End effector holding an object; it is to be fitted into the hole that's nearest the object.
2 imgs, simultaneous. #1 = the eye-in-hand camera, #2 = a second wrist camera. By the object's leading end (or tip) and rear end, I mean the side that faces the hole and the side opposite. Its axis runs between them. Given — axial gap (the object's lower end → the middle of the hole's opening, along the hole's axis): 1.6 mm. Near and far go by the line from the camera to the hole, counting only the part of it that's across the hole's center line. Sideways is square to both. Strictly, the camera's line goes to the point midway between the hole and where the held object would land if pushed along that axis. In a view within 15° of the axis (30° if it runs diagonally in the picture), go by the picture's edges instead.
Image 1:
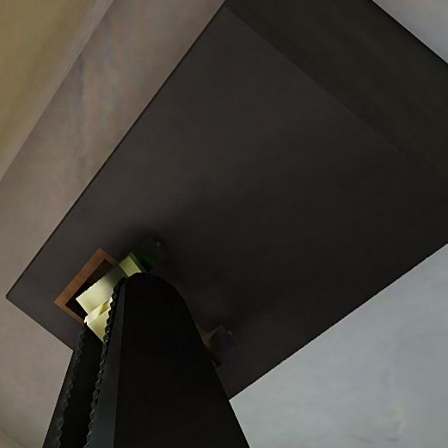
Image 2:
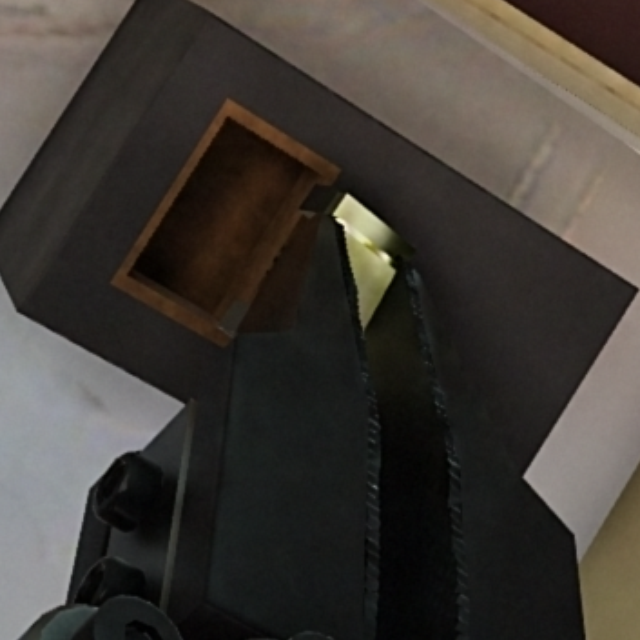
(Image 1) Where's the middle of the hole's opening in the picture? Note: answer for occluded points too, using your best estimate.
[135, 323]
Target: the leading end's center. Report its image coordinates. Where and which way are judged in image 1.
[173, 302]
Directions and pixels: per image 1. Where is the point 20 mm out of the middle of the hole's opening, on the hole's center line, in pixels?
[70, 435]
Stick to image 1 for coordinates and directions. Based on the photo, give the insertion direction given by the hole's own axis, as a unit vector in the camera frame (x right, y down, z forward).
[0.36, -0.53, 0.76]
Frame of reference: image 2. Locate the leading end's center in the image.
[299, 284]
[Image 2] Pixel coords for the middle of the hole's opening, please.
[227, 225]
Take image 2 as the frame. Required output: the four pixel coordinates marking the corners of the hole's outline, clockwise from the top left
[227, 116], [325, 177], [227, 332], [126, 275]
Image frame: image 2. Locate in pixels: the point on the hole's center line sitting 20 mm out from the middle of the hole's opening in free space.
[283, 280]
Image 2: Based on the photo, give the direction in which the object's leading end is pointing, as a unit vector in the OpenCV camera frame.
[-0.42, 0.00, 0.91]
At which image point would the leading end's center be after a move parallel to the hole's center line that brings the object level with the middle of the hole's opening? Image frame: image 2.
[295, 279]
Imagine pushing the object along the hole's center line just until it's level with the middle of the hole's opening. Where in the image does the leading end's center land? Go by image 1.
[177, 294]
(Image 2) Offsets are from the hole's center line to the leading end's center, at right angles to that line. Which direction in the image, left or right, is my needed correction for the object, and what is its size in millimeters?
Left, 6.7 mm
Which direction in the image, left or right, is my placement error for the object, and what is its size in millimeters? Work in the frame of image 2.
Right, 6.7 mm
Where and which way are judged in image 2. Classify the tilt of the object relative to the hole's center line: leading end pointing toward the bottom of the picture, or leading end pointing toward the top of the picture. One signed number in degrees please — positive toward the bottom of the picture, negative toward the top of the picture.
9
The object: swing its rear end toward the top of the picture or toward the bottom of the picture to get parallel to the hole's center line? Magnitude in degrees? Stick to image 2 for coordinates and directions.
down, 9 degrees
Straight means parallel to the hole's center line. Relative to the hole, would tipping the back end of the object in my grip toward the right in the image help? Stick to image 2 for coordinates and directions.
No
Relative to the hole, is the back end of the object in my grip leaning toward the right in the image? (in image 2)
Yes
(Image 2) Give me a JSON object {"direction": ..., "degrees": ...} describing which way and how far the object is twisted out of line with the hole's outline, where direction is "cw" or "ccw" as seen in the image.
{"direction": "cw", "degrees": 7}
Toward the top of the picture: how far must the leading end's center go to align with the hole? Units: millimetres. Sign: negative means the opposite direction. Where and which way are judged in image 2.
5.9
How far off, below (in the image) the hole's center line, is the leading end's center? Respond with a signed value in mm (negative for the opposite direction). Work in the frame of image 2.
5.9
